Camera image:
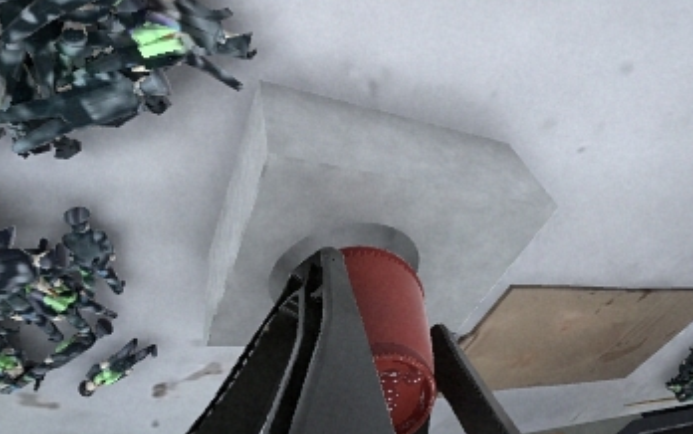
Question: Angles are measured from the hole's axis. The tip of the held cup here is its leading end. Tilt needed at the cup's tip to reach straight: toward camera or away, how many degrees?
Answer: Toward, 20°
